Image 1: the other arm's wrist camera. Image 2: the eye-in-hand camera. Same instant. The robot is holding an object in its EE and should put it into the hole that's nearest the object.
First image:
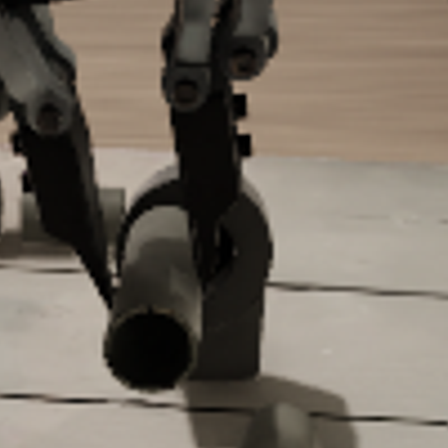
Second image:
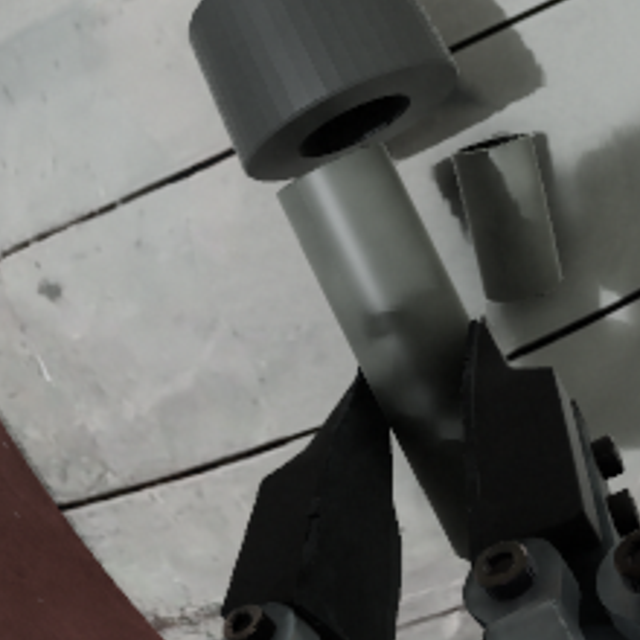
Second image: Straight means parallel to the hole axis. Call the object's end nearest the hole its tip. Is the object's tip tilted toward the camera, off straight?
Yes.

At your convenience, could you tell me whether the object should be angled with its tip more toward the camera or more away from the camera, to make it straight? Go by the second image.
Away

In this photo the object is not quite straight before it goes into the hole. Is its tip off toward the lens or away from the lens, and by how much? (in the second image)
Toward the lens, 7.0°

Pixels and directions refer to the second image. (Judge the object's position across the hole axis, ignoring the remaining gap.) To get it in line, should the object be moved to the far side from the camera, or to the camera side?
To the far side from the camera, 4 mm.

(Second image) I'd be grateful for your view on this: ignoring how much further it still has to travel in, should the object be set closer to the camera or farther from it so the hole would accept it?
farther

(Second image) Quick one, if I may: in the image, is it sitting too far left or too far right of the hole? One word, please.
left

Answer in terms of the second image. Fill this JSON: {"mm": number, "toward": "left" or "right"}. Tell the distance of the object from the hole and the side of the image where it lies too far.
{"mm": 8, "toward": "left"}
